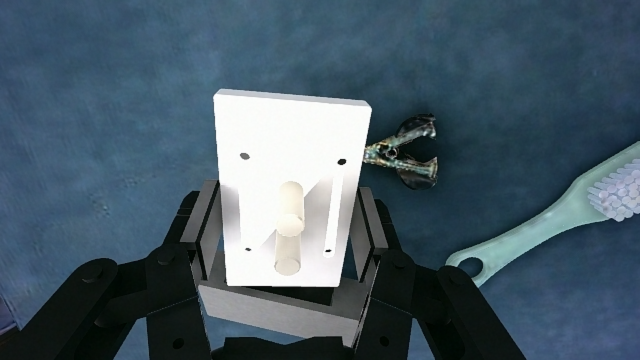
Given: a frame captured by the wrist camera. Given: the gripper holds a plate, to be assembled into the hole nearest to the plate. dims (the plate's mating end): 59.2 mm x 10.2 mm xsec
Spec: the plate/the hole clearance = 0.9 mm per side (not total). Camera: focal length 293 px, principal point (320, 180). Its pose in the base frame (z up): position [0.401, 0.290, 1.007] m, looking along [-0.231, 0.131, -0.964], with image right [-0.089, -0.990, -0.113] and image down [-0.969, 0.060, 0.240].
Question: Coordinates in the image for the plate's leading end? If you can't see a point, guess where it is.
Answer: (284, 279)

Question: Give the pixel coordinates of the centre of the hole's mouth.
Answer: (279, 284)

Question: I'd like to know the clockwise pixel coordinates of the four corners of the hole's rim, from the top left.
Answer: (231, 263), (335, 286), (331, 306), (223, 282)

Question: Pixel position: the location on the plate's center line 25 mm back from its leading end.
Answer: (286, 244)

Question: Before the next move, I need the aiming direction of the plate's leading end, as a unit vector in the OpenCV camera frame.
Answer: [-0.10, 0.87, 0.48]

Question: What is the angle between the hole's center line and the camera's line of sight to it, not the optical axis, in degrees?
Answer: 29

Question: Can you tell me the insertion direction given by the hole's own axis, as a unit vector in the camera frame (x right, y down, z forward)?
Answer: [-0.10, 0.74, 0.66]

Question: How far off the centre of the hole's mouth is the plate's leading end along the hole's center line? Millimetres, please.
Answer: 6 mm

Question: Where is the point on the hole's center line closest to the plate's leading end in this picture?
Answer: (279, 279)

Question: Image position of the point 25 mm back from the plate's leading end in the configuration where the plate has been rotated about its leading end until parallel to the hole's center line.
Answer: (285, 252)

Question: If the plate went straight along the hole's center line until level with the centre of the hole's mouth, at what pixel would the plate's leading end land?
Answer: (284, 284)

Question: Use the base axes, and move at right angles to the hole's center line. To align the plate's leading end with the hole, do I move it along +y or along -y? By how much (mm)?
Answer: 2 mm +y

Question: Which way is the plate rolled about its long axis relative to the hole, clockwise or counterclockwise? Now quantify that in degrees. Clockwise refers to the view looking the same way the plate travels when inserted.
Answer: 13 deg counterclockwise

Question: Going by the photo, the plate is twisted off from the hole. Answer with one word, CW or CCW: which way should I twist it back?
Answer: CW

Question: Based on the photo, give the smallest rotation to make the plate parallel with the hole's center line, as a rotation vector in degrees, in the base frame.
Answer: [-2, -13, -2]

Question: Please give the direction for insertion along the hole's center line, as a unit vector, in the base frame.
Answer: [-0.86, 0.23, -0.45]

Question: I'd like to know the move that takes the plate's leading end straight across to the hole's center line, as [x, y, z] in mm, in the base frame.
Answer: [0.4, 2.4, 0.5]

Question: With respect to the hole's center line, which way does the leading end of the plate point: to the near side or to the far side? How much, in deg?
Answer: 13 deg to the near side

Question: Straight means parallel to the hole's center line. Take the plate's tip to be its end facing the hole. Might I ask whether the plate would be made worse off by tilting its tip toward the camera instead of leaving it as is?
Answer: Yes

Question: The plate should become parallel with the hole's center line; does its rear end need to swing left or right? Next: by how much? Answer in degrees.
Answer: 1 deg left

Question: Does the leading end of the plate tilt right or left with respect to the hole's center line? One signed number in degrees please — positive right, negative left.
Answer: -1
